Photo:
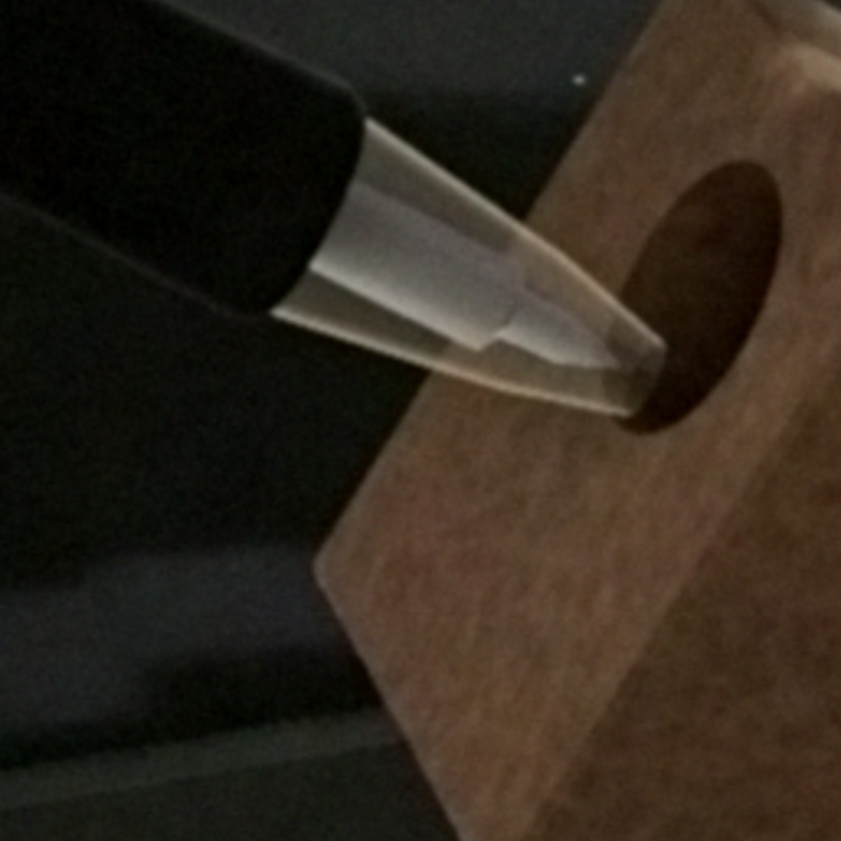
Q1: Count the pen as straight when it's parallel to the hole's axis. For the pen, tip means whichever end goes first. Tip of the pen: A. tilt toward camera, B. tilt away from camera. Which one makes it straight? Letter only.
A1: B

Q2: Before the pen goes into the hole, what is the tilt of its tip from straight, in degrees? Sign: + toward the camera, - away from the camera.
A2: +10°

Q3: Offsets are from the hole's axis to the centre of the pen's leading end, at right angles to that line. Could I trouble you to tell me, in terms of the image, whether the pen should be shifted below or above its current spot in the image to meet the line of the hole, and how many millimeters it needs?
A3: Above, 4.2 mm

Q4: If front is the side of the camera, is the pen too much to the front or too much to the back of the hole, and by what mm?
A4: Too much to the front, 2.1 mm.

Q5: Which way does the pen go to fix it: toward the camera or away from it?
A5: Away from the camera, 2.1 mm.

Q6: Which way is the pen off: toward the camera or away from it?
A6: Toward the camera, 2.1 mm.
